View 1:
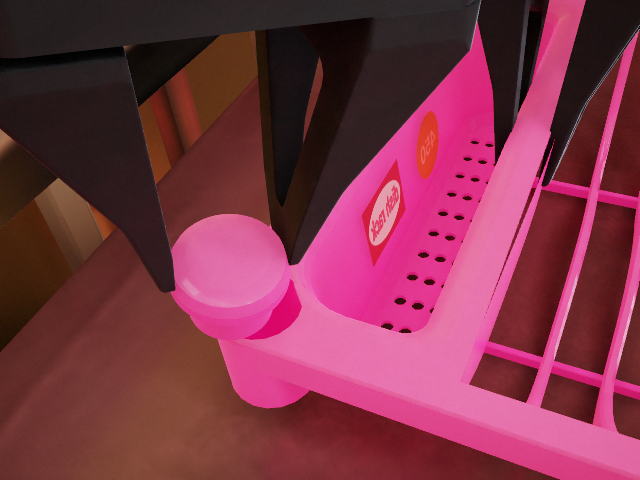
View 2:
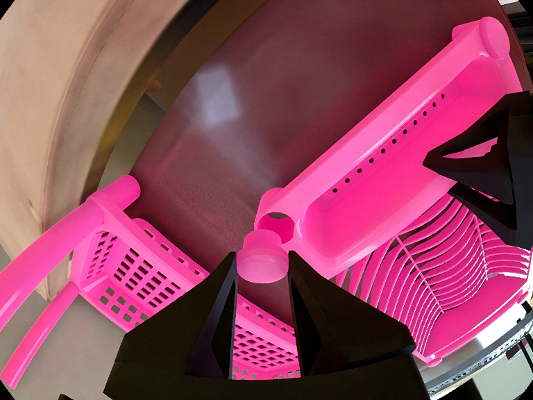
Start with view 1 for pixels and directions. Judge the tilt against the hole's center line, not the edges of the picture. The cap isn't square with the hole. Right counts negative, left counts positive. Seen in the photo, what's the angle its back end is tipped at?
-7°
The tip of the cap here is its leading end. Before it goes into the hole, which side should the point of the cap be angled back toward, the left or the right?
It should be angled back toward the right.
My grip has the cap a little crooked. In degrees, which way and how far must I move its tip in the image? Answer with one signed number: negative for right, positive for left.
-7°
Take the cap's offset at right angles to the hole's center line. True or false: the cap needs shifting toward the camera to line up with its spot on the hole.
False
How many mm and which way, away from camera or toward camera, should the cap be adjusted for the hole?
4.4 mm away from the camera.
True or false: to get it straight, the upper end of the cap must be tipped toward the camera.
False
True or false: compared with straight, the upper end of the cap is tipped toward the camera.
True
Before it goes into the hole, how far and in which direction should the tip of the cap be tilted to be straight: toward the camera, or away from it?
11° toward the camera
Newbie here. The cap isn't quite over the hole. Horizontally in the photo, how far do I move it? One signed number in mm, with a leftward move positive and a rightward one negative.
-7.4 mm
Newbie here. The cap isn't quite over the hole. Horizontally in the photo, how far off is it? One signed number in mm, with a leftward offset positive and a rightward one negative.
+7.4 mm
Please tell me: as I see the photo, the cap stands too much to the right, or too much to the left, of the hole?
Too much to the left
